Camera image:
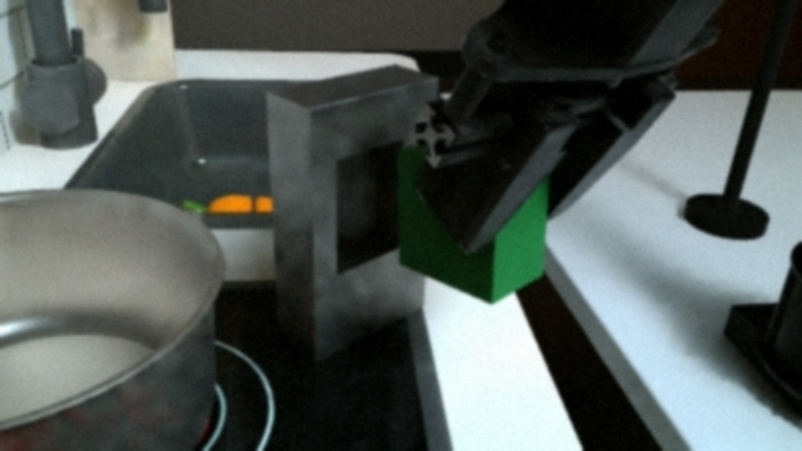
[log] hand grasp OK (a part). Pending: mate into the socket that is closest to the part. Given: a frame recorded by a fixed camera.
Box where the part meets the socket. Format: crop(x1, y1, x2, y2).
crop(270, 10, 630, 370)
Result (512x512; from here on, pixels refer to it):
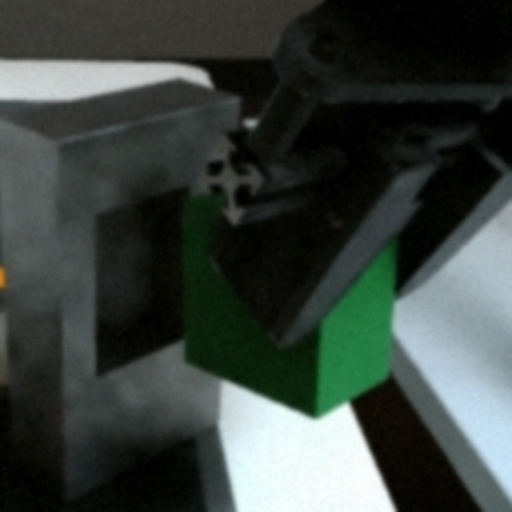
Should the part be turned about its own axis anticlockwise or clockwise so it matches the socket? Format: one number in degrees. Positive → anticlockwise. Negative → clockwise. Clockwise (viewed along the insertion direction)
1
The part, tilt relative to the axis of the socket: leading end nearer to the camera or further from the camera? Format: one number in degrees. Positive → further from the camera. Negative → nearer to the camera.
2
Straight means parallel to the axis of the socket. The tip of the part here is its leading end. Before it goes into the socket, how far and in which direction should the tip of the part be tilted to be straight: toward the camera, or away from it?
2° toward the camera
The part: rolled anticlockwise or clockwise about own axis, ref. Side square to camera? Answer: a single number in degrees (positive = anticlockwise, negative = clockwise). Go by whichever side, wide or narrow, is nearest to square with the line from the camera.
28
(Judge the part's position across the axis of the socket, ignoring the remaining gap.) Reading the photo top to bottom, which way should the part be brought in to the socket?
Toward the bottom
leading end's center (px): (222, 268)
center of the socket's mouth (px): (142, 281)
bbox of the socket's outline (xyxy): [94, 184, 190, 378]
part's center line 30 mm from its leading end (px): (328, 304)
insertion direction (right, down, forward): [-0.70, -0.36, 0.62]
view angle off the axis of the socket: 48°
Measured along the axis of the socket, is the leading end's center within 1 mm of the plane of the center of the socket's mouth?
no
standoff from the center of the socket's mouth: 19.6 mm
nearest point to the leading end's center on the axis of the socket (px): (200, 311)
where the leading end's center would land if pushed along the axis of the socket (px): (163, 241)
